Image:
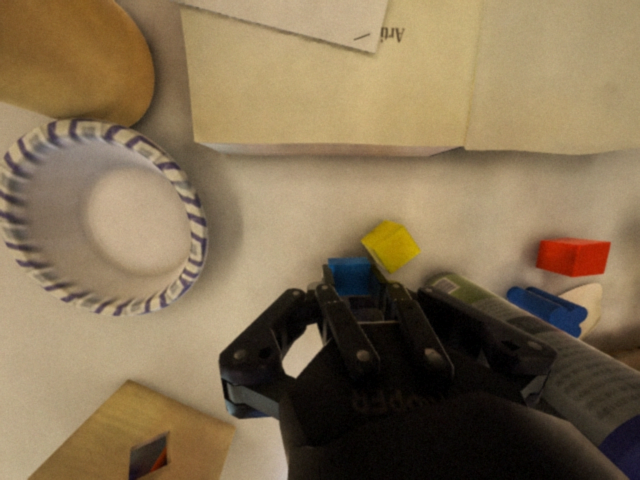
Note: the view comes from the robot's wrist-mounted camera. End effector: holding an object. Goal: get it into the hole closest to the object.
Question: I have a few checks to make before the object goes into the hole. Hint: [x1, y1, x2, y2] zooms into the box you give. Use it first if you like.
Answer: [230, 190, 410, 370]
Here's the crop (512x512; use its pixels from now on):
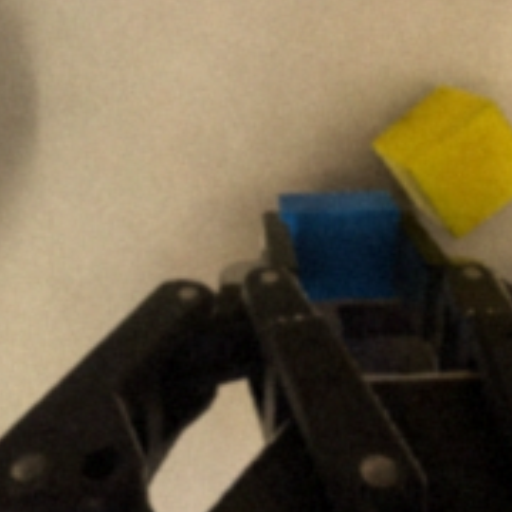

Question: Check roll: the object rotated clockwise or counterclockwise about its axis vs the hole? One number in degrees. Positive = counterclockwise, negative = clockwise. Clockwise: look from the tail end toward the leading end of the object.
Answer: -1

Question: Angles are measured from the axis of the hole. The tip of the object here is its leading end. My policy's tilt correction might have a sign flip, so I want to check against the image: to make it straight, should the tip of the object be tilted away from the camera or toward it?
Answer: The tip should be tilted toward the camera.

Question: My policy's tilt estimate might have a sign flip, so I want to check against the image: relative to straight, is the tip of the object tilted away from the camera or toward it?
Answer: The tip is tilted away from the camera.
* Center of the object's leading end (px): (335, 287)
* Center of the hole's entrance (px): (400, 318)
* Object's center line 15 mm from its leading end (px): (335, 244)
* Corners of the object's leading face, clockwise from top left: (278, 275), (384, 272), (396, 299), (281, 303)
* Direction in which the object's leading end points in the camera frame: [0.03, 0.96, 0.28]
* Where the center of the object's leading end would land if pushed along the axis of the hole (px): (334, 320)
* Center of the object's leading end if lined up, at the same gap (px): (401, 285)
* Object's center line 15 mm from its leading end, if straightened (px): (335, 243)
